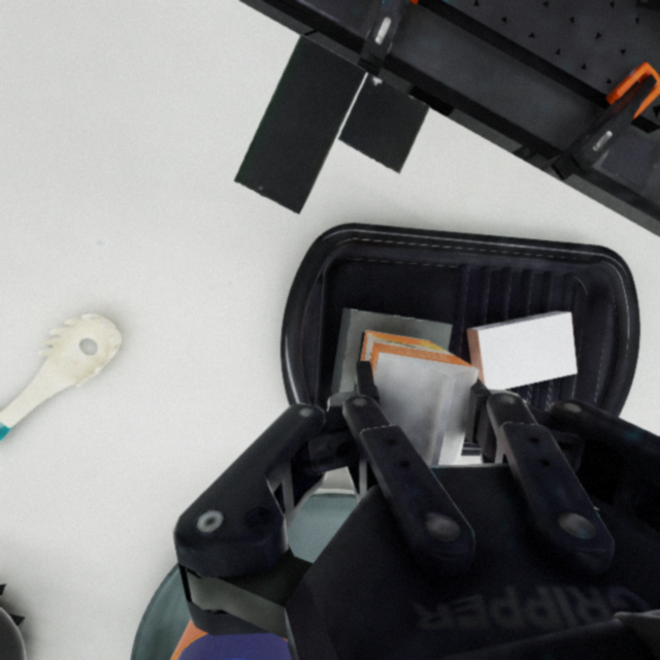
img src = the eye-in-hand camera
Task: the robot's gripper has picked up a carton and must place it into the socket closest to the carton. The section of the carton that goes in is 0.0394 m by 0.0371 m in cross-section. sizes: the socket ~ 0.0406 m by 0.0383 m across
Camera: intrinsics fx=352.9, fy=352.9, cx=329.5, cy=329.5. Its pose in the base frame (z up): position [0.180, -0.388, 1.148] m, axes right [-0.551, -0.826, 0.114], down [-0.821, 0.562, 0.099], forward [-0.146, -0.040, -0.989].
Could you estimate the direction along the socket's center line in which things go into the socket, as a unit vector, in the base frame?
[0.00, 0.00, -1.00]

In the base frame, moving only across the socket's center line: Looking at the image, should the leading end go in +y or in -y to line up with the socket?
+y

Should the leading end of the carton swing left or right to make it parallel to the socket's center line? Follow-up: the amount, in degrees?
Left, 8°

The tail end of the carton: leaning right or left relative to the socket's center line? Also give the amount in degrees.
Left, 8°

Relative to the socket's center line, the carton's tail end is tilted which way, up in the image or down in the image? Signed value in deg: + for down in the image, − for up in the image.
0

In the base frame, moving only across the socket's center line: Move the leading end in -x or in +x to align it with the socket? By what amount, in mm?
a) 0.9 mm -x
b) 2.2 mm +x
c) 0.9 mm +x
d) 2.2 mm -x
d

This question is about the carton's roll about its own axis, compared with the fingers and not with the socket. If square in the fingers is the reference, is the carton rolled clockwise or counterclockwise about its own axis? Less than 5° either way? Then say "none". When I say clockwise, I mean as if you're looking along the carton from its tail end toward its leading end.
Clockwise

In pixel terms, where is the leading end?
(392, 364)

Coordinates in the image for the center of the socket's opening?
(388, 366)

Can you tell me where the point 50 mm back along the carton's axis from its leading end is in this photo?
(407, 386)

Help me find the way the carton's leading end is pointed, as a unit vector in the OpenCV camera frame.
[0.03, -0.11, 0.99]

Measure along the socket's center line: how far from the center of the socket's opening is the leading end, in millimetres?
8.3 mm

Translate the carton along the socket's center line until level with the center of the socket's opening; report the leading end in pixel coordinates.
(388, 362)
